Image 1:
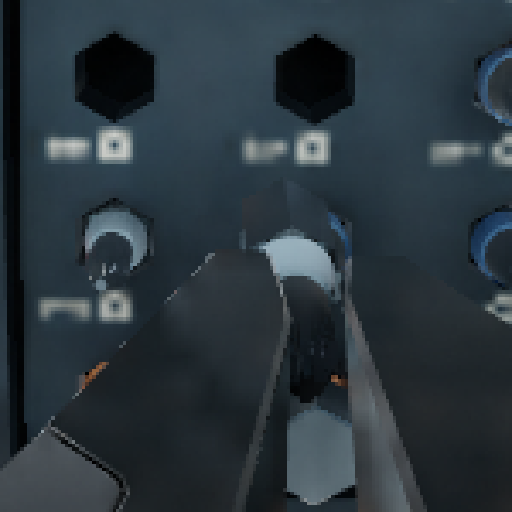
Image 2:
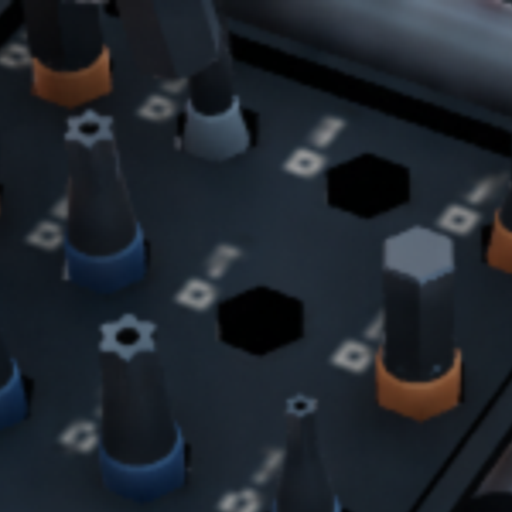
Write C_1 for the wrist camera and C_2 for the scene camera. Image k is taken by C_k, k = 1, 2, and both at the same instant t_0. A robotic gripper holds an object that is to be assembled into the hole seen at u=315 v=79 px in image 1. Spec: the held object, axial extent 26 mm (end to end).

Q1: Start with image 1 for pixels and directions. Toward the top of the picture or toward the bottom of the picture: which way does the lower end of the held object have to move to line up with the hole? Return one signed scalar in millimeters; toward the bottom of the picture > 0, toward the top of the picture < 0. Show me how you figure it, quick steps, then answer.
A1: Leading end at (282, 219), hole at (315, 79)
Gap along the axis ≈ 22.0 mm
Pushed straight in, it lands at (276, 166)
Its miss has a component of 87.0 px toward the bottom of the picture
Scale that way ≈ 11.05 px/mm
Offset = 87.0 / 11.05 = 7.9 mm
=> -7.9
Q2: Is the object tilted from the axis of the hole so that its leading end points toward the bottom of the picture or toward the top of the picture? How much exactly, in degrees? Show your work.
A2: Leading end at (282, 219)
20 mm back along its center line: (300, 346)
If it were straight, that would be at (290, 286)
The difference has a component of 61.4 px toward the bottom of the picture
At about 14.96 px/mm, that's 61.4 / 14.96 = 4.1 mm
Its tail end leans asin(4.1 / 20) = 12° that way, so its leading end points toward the top of the picture
=> up, 12 degrees
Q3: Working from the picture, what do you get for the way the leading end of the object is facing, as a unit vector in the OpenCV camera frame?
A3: [-0.03, -0.36, 0.93]
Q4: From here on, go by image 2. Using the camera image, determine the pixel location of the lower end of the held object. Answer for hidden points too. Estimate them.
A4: (181, 56)
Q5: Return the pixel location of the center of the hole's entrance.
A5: (259, 321)
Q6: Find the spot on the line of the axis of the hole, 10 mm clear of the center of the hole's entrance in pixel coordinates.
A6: (254, 231)
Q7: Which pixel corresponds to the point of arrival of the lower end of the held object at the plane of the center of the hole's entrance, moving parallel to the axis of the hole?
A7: (199, 263)
